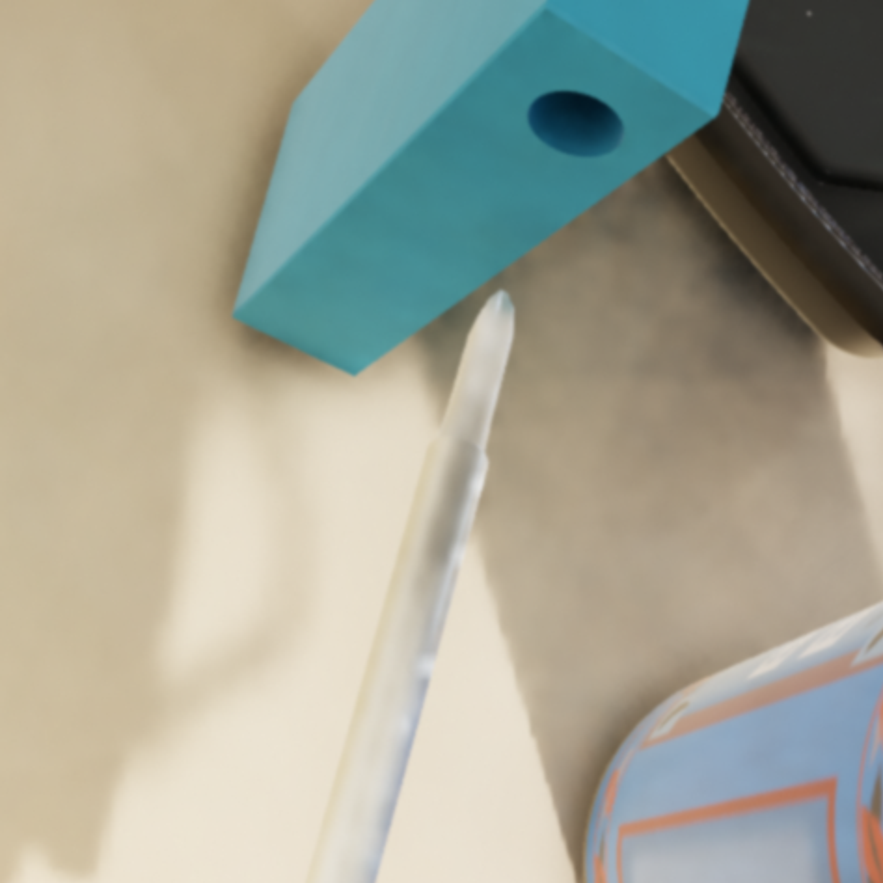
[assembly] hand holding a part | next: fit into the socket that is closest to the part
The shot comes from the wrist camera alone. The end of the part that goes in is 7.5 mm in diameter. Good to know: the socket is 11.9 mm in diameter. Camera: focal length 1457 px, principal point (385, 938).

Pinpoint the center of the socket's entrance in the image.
(575, 125)
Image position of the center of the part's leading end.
(502, 292)
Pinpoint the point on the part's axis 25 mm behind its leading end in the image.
(452, 475)
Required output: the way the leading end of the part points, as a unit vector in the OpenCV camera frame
[0.25, -0.95, 0.20]
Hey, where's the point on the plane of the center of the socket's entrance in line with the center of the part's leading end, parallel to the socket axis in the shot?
(546, 133)
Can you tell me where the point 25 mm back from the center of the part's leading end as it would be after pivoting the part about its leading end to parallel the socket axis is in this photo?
(448, 488)
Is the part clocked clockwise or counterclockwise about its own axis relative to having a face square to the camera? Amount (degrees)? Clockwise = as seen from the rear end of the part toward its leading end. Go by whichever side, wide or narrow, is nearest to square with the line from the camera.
10.8° clockwise
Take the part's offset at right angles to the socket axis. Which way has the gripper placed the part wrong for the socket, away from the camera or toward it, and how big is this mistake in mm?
Away from the camera, 3.1 mm.
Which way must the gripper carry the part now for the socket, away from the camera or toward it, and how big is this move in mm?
Toward the camera, 3.1 mm.
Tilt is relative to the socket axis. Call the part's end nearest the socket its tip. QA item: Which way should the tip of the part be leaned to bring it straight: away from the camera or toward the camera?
The tip should be leaned 7.9° toward the camera.
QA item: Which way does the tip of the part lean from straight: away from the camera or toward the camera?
The tip leans 7.9° away from the camera.
